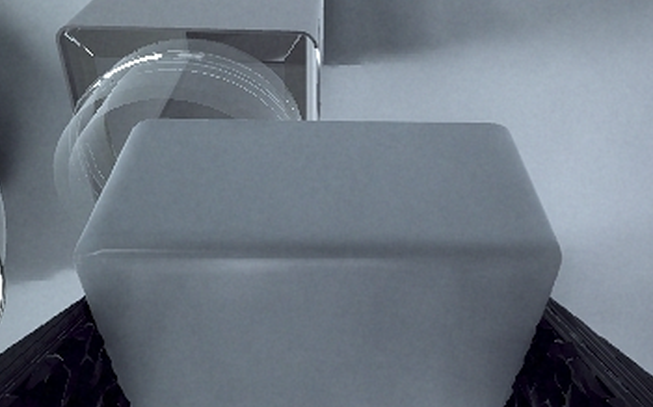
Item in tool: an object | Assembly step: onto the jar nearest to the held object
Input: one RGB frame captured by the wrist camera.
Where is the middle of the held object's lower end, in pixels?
[323, 250]

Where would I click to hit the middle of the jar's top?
[178, 190]

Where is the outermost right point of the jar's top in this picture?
[296, 210]

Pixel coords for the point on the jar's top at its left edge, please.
[52, 169]

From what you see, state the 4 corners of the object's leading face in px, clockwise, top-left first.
[125, 117], [518, 121], [461, 343], [179, 345]

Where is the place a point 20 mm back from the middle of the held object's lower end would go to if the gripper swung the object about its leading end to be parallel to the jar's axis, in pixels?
[321, 348]

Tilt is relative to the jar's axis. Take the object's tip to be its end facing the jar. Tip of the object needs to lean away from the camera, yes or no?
Yes

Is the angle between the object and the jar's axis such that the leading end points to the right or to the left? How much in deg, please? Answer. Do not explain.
Left, 1 degree

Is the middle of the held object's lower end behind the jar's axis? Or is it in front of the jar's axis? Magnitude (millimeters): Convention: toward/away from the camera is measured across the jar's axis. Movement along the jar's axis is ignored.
In front, 11.2 mm

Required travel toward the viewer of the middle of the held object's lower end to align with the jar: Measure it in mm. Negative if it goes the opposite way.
-11.2

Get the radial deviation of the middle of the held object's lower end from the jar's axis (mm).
32.2 mm
